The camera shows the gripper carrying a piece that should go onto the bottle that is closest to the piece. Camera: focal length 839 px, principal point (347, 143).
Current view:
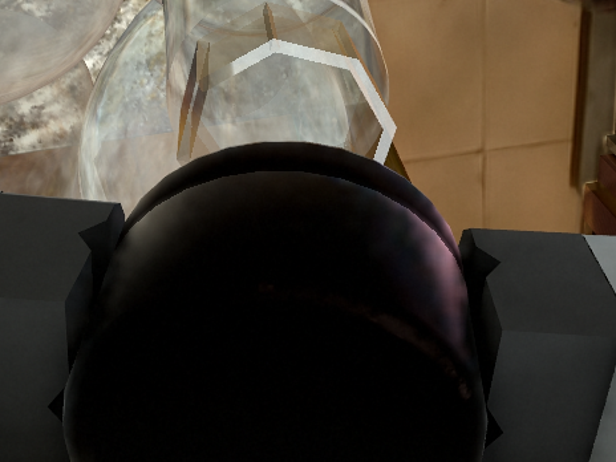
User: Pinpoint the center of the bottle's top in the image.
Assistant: (287, 143)
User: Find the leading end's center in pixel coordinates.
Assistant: (289, 285)
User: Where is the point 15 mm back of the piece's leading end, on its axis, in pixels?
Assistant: (277, 427)
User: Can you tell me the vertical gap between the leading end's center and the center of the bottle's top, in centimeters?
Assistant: 2.4 cm
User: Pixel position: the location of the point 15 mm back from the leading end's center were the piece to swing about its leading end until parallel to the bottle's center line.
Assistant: (307, 409)
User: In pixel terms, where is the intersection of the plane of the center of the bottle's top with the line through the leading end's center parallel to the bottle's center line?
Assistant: (271, 160)
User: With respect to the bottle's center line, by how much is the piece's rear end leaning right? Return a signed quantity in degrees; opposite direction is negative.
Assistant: -9
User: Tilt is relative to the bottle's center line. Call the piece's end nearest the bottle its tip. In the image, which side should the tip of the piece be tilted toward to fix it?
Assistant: Left
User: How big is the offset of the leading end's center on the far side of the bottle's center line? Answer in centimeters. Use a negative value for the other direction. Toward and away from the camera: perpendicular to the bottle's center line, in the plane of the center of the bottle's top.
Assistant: 0.2
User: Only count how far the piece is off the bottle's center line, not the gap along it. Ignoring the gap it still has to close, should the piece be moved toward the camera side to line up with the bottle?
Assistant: Yes
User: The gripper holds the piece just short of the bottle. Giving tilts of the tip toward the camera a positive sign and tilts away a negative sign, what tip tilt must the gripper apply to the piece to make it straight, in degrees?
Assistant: -5°
